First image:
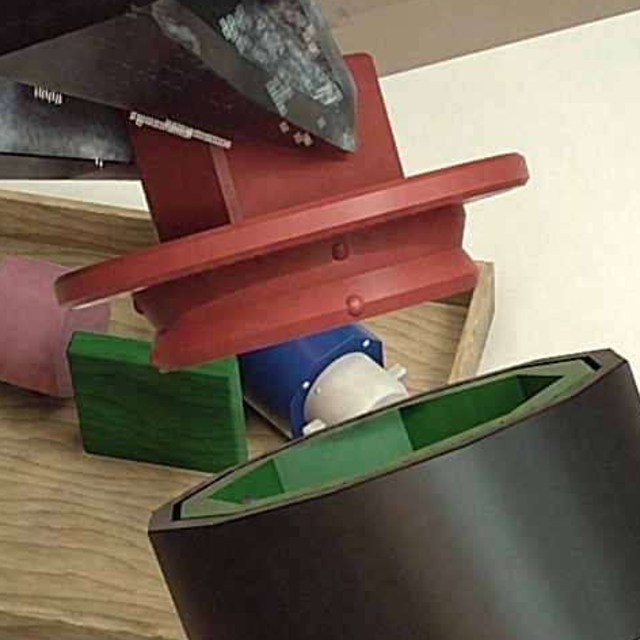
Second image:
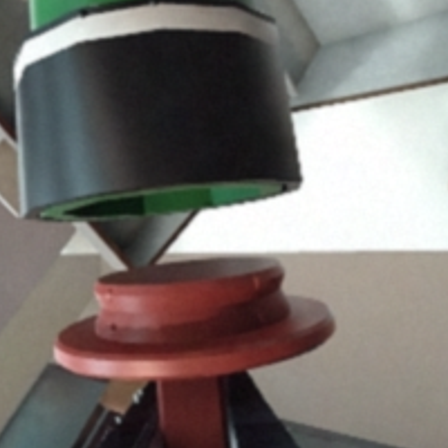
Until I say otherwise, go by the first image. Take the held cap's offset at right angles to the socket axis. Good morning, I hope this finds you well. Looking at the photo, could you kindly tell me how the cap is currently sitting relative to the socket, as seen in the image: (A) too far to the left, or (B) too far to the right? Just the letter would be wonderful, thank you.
A

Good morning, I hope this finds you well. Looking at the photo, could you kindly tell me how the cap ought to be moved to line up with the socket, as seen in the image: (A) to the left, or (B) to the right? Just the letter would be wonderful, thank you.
B

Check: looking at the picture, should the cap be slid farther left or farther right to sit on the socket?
Farther right

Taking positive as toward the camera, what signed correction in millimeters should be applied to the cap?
+2 mm

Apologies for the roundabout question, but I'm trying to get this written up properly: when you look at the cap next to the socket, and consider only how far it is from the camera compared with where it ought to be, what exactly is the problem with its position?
It's too far from the camera

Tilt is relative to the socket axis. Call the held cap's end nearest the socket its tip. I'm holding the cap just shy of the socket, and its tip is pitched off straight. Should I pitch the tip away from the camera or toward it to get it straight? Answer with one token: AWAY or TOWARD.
AWAY

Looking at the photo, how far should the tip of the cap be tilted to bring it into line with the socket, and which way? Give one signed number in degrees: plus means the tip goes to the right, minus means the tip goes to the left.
4.3°

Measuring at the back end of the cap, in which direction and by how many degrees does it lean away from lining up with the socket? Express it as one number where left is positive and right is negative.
-4.3°
